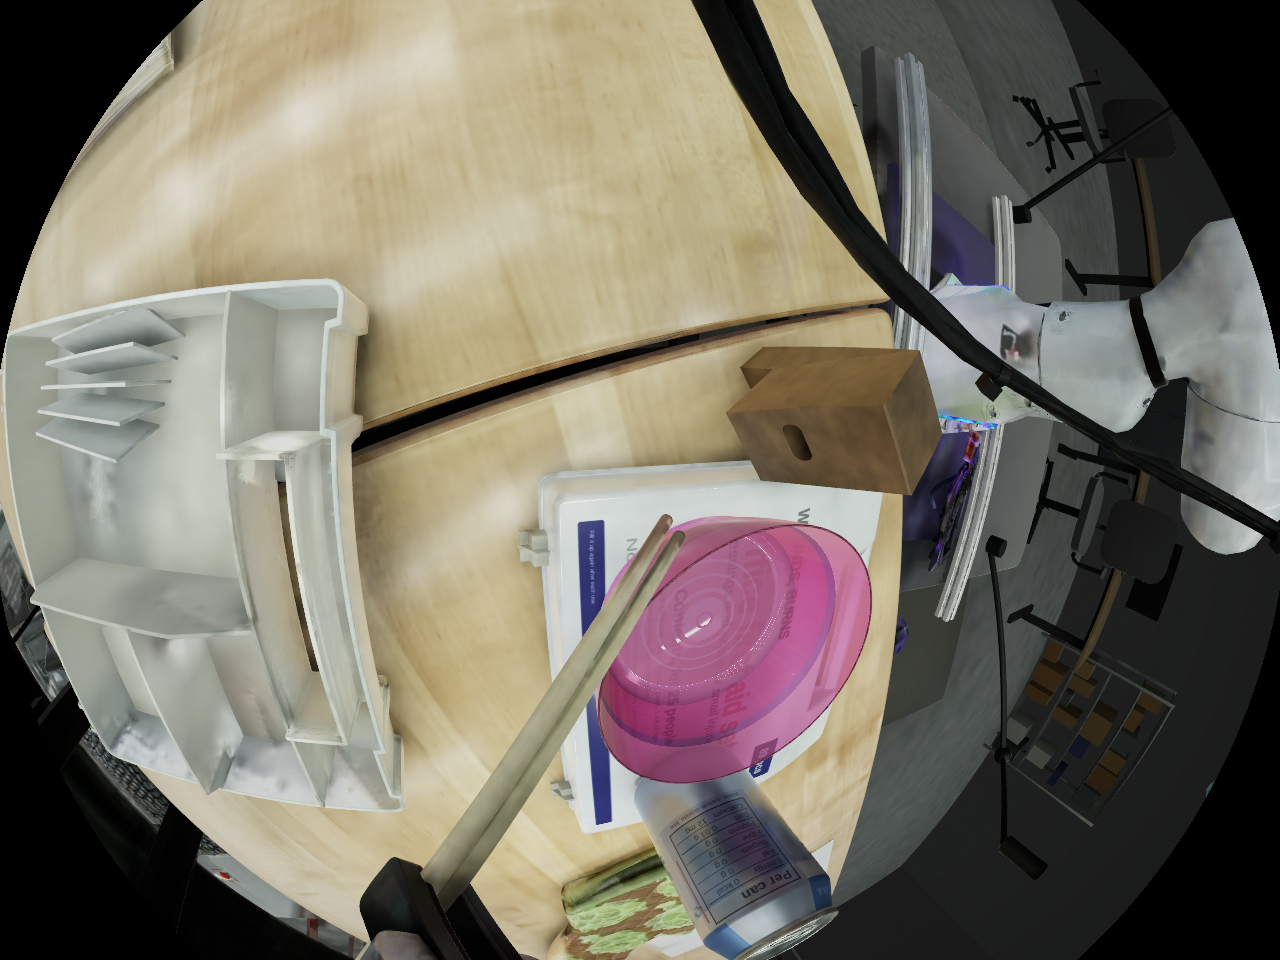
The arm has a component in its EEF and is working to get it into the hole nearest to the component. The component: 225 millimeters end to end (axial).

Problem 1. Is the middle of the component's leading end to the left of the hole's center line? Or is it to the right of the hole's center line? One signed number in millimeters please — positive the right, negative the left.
-10.2

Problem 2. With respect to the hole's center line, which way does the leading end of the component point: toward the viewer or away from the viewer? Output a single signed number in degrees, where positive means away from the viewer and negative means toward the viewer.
+10

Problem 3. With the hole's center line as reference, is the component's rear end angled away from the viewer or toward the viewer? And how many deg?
toward, 10 degrees

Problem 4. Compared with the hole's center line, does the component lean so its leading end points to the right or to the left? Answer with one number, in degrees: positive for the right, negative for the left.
-13

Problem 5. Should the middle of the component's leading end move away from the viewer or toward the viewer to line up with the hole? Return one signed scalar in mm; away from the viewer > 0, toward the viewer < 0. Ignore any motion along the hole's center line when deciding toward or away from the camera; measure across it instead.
+0.7

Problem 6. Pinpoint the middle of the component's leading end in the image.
(675, 524)

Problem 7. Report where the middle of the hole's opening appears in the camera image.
(797, 443)

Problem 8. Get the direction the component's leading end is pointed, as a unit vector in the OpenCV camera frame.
[0.49, -0.69, 0.54]

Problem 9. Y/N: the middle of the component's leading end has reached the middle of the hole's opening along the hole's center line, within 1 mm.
no

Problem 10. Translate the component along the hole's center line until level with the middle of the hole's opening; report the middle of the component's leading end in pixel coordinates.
(776, 421)

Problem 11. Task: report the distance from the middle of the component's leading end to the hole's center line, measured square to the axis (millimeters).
10.2 mm
